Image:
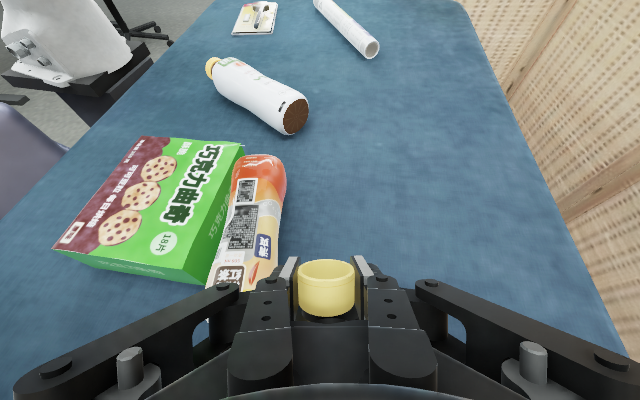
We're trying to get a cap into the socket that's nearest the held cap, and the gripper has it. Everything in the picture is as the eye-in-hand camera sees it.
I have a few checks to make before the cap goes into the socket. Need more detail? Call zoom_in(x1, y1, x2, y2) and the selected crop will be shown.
zoom_in(250, 240, 370, 360)
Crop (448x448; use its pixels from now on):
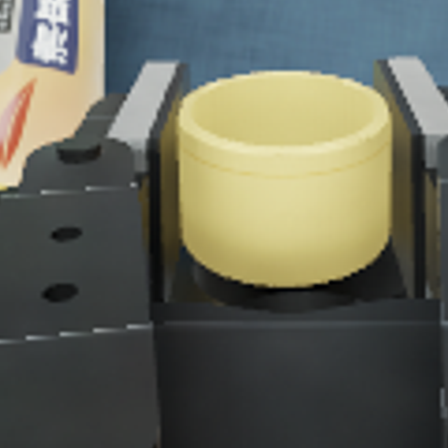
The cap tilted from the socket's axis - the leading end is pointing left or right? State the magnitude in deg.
Left, 1°
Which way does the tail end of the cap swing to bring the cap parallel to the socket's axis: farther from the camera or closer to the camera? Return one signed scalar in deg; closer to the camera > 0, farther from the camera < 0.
-6
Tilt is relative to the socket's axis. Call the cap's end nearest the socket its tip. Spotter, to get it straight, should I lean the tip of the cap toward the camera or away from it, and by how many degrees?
Toward the camera, 6°
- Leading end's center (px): (285, 231)
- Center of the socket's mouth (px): (302, 264)
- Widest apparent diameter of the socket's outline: 219 px
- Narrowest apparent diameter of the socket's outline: 97 px
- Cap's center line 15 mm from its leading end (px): (283, 132)
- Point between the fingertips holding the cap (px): (282, 136)
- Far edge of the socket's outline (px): (300, 221)
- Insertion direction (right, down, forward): [0.02, 1.00, -0.01]
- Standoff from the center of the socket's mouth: 4 mm
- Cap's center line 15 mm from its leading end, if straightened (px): (282, 128)
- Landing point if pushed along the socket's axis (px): (285, 260)
